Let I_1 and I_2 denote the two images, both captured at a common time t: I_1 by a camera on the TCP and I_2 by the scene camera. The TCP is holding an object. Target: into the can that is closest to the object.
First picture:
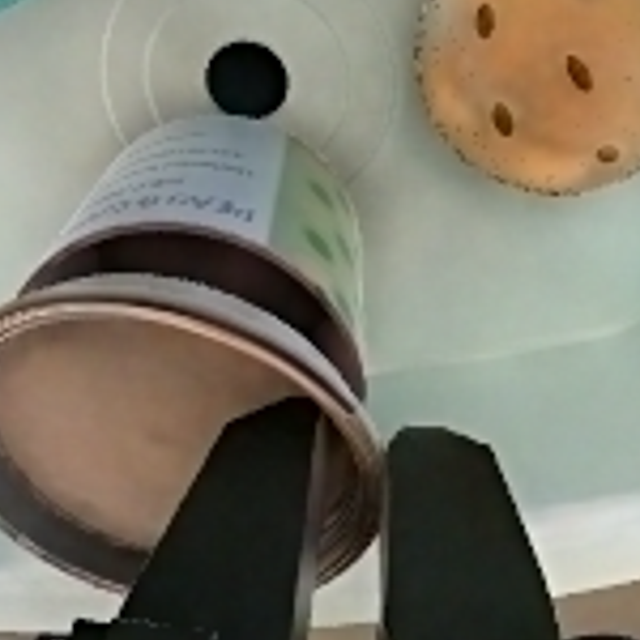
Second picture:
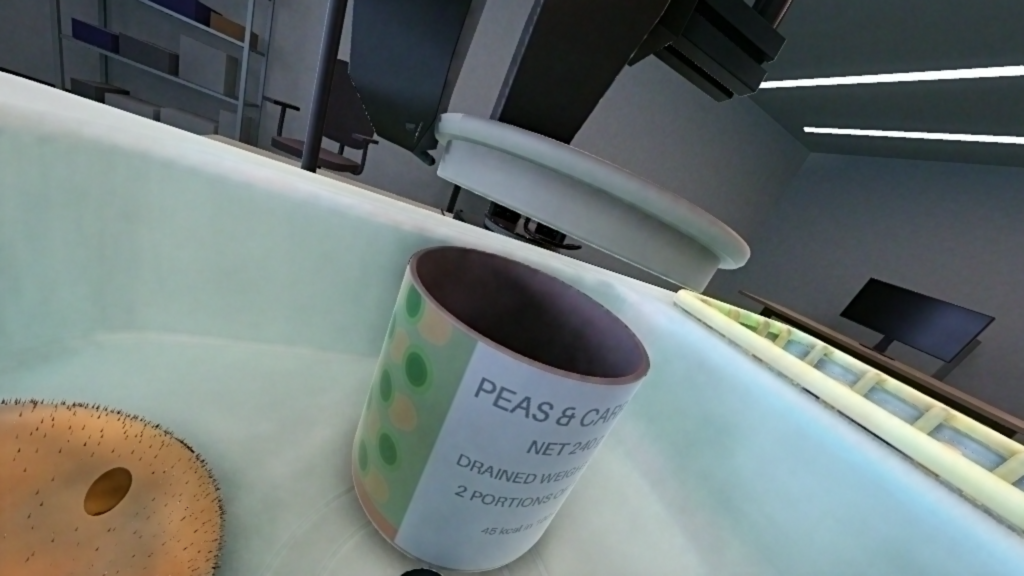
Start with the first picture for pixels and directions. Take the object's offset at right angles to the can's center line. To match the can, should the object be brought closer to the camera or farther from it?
Farther
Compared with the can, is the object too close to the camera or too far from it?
Too close
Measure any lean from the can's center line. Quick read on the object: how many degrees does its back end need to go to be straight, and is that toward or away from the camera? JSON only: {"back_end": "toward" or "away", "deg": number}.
{"back_end": "toward", "deg": 6}
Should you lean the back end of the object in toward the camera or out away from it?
toward
